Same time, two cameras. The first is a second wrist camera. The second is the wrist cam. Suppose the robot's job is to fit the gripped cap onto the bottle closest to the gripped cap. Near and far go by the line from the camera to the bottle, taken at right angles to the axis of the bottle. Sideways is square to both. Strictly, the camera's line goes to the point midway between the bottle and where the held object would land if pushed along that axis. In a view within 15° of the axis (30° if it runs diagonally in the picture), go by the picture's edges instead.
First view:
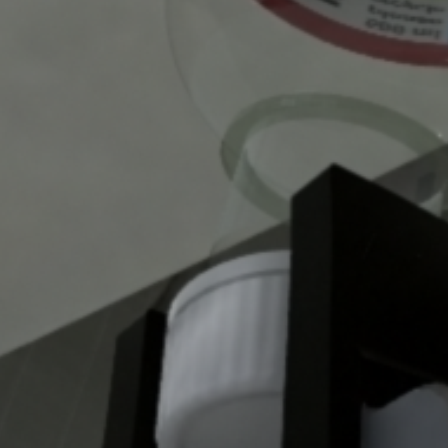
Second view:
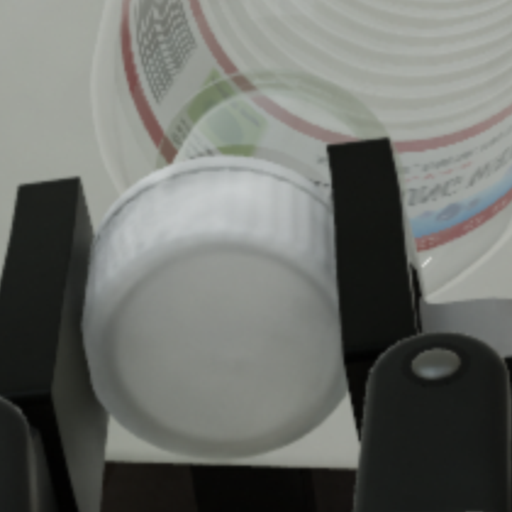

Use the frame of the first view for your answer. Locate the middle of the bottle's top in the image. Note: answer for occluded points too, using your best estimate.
(341, 180)
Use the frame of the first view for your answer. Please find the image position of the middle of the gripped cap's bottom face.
(296, 329)
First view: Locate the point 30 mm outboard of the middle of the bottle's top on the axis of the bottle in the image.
(281, 427)
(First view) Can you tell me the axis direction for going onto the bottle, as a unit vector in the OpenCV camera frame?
[0.20, -0.72, 0.67]
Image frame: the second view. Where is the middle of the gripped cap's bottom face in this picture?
(222, 271)
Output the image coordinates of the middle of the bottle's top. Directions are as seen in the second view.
(278, 191)
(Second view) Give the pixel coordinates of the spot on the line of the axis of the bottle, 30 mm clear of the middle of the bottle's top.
(217, 326)
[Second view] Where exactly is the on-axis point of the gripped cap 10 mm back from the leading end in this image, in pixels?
(221, 325)
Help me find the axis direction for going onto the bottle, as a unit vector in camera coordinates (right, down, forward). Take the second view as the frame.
[0.19, -0.33, 0.93]
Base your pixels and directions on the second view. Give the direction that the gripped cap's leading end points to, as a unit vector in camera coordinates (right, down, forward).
[-0.02, -0.38, 0.92]
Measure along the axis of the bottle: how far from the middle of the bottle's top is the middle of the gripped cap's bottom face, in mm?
18 mm
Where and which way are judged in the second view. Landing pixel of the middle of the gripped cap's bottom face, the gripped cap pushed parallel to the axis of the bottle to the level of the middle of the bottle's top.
(259, 193)
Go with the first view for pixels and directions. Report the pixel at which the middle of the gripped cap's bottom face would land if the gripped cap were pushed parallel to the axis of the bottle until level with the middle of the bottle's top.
(331, 187)
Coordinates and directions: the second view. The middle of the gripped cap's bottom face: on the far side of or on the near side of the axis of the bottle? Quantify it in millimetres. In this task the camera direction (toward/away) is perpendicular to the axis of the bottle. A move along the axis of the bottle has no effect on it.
Far side, 1 mm
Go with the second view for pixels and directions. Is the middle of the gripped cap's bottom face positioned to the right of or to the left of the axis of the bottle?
Left
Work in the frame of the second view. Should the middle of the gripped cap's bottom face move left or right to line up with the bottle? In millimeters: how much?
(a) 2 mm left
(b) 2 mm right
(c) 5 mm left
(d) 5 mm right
b
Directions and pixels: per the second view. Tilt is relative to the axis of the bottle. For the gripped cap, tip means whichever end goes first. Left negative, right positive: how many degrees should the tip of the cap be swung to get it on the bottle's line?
13°
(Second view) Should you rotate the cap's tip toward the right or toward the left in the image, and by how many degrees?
Toward the right, 13°
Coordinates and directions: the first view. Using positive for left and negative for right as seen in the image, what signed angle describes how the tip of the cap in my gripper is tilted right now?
10°
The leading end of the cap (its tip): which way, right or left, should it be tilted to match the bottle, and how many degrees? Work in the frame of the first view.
Right, 10°
